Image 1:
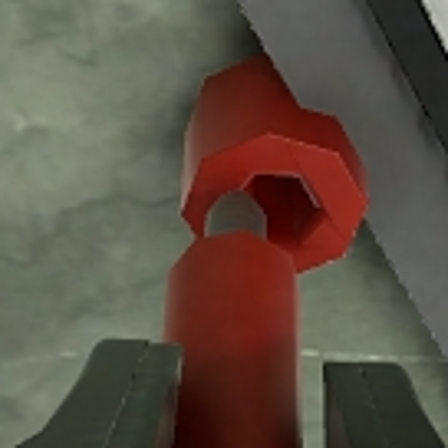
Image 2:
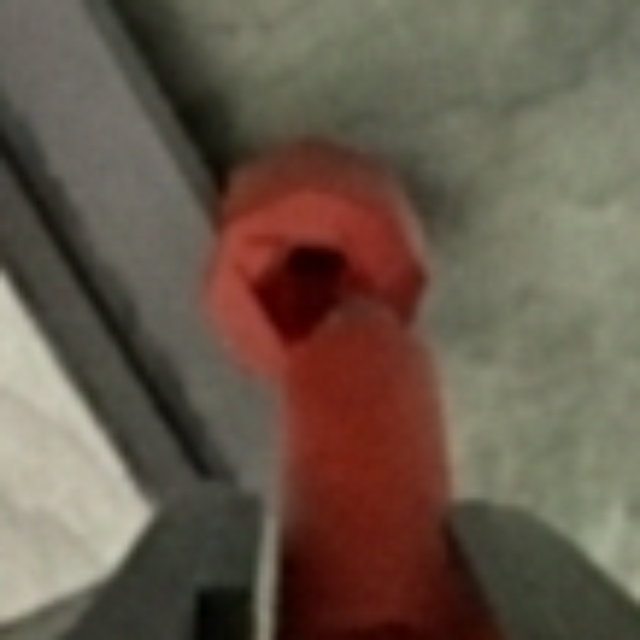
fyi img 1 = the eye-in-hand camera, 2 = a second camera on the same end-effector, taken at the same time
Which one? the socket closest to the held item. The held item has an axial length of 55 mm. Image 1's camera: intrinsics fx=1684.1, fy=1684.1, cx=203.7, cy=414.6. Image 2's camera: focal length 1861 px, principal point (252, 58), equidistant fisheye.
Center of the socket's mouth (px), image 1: (273, 211)
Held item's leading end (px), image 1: (236, 204)
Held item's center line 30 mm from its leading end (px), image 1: (230, 399)
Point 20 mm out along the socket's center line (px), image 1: (273, 342)
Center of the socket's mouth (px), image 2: (315, 292)
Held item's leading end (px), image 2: (360, 315)
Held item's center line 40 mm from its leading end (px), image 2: (371, 571)
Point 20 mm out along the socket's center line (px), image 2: (314, 388)
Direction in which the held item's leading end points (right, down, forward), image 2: [0.03, -0.29, 0.96]
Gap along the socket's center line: 1.2 mm
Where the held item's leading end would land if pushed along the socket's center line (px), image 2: (360, 310)
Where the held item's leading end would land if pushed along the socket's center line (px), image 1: (236, 197)
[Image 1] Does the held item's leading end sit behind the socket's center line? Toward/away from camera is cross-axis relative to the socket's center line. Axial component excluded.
No
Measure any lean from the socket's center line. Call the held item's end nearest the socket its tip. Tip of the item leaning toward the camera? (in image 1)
No
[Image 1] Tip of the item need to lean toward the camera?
Yes
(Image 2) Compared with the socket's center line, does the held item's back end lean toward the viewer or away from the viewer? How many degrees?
Away, 3 degrees
